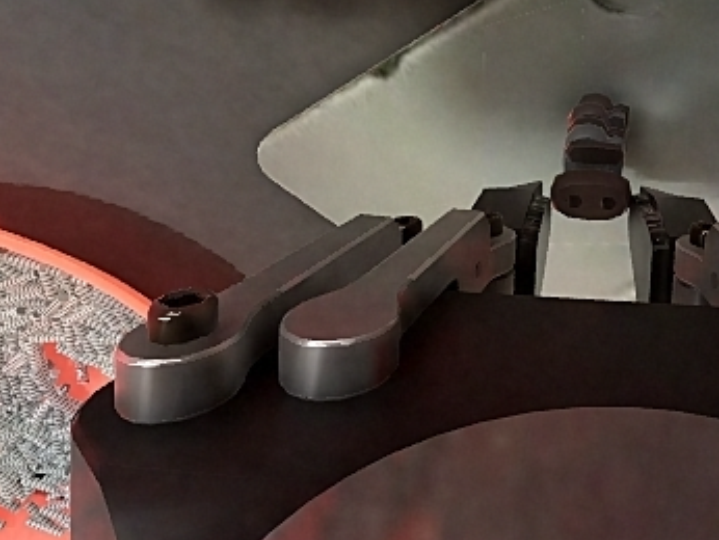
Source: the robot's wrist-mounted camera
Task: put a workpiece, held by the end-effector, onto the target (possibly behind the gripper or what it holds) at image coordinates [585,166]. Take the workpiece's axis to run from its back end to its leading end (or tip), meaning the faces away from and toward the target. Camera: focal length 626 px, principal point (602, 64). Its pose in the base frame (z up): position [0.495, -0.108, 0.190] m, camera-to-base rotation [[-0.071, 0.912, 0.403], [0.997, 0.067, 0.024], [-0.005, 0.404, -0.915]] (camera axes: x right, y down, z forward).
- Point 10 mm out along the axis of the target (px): (584, 186)

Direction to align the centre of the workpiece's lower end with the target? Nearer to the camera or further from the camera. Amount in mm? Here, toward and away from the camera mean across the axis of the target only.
0.2 mm nearer

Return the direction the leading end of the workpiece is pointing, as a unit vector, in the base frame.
[-0.03, -0.02, -1.00]
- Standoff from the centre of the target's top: 9.6 mm
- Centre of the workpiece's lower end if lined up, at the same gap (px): (584, 185)
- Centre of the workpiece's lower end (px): (591, 186)
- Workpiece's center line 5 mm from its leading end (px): (591, 197)
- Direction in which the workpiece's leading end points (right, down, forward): [-0.01, -0.44, 0.90]
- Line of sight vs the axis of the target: 33.1°
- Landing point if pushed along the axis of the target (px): (591, 167)
